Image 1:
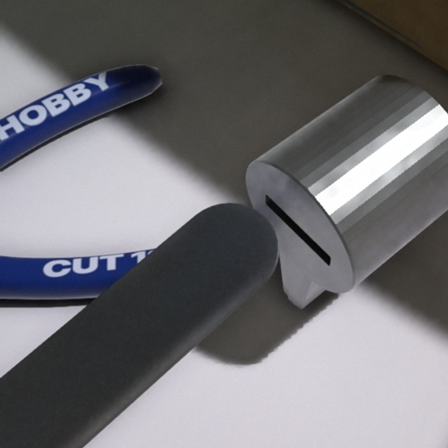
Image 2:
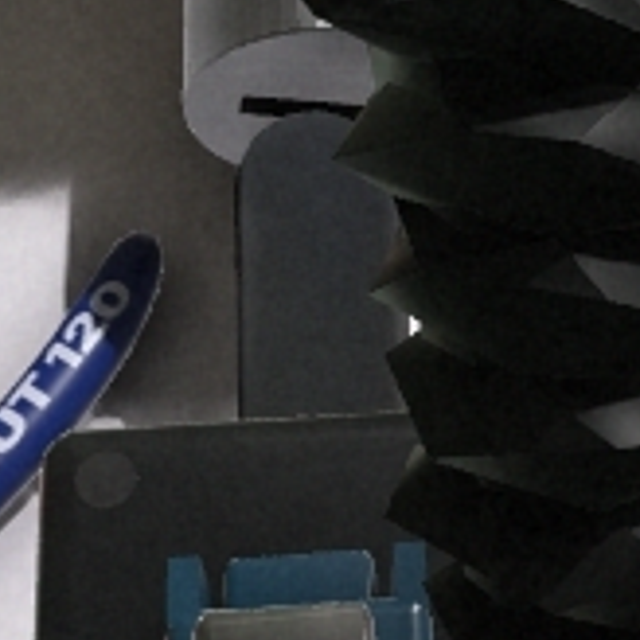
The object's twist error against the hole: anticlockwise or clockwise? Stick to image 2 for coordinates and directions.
The twist error is clockwise.
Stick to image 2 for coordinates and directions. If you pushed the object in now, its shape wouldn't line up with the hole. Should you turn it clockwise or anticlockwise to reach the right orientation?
Turn it anticlockwise.
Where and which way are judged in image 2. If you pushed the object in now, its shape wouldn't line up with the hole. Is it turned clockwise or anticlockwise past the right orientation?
It's turned clockwise past it.
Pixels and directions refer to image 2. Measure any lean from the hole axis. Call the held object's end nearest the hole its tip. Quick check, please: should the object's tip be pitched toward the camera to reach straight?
No
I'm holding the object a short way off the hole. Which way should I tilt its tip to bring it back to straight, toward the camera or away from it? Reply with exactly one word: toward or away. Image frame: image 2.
away
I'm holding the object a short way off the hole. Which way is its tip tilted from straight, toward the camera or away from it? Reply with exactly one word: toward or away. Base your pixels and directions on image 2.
toward
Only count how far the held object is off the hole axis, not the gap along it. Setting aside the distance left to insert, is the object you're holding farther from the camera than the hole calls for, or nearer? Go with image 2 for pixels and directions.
Nearer
